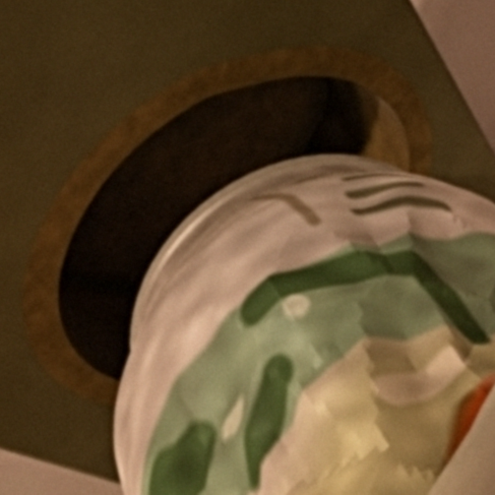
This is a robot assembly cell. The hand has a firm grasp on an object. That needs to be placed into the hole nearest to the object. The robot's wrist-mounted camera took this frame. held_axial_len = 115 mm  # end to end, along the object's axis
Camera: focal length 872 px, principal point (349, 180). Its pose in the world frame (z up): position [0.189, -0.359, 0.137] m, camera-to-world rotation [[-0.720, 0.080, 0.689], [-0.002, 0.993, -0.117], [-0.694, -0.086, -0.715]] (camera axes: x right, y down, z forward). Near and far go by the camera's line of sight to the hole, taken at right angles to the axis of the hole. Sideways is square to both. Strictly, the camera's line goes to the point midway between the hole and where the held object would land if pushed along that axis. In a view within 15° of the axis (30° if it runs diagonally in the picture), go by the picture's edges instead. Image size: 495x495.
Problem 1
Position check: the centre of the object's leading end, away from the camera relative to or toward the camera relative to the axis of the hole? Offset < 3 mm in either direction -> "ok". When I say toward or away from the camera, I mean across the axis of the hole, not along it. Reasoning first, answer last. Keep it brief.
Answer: Leading end at (308, 316), hole at (252, 242)
Gap along the axis ≈ 18.8 mm
Pushed straight in, it lands at (249, 242)
Its miss has a component of 1.1 px toward the camera
Scale that way ≈ 3.68 px/mm
Offset = 1.1 / 3.68 = 0.3 mm
So: ok
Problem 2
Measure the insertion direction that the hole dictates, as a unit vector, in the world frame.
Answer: [0.77, -0.64, 0.00]
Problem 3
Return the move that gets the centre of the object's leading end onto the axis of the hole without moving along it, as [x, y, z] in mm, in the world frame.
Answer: [-0.1, -0.1, -0.4]
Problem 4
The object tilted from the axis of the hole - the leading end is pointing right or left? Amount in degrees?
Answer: right, 3 degrees
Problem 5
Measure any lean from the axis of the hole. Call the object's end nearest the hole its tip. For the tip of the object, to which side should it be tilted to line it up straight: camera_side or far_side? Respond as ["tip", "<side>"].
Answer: ["tip", "camera_side"]
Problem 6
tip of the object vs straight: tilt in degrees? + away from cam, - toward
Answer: +20°
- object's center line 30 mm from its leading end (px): (387, 439)
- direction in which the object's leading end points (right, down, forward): [-0.37, -0.39, 0.84]
